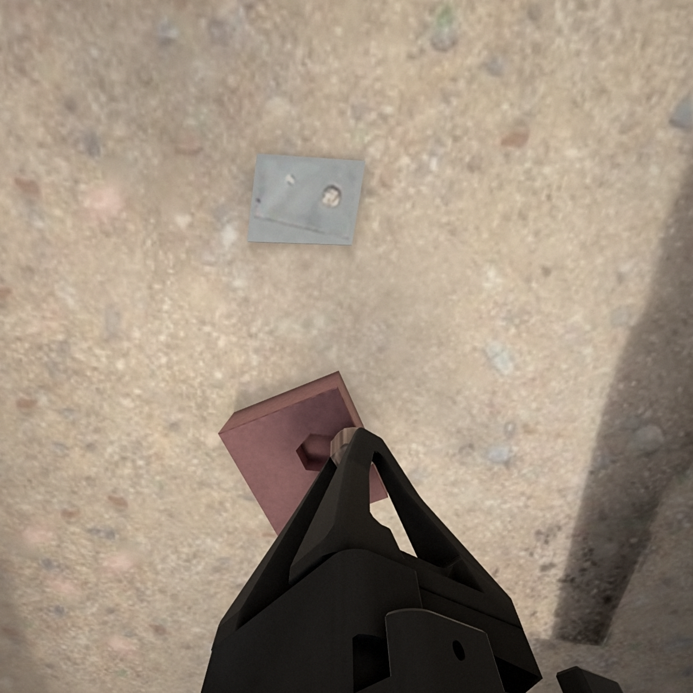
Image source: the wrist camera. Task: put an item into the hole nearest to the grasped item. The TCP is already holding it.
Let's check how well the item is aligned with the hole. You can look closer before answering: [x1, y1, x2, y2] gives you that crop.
[260, 360, 430, 530]
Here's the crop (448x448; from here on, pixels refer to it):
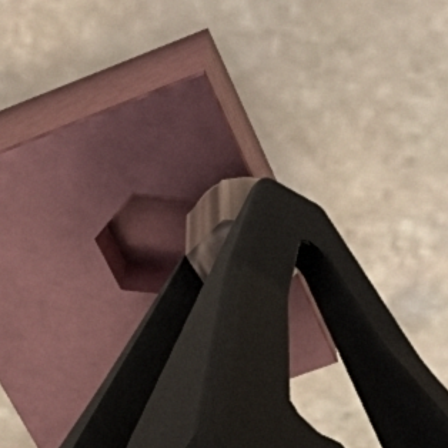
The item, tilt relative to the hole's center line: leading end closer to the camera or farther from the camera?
Closer
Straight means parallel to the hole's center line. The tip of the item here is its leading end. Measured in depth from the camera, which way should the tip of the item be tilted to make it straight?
Away from the camera
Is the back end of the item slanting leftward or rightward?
It slants rightward.
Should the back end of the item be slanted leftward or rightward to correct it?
It should be slanted leftward.
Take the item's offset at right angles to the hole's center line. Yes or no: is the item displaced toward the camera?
Yes
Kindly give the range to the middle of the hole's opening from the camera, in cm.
18.5 cm
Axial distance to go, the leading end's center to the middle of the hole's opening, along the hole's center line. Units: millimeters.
13 mm
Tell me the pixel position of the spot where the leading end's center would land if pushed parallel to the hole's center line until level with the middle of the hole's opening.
(243, 179)
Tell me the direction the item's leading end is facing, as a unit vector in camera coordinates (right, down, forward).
[-0.03, -0.50, 0.87]
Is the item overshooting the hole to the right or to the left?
right
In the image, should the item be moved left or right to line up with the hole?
Left
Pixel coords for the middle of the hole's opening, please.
(158, 245)
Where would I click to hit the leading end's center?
(244, 212)
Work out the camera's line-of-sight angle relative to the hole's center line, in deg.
34°
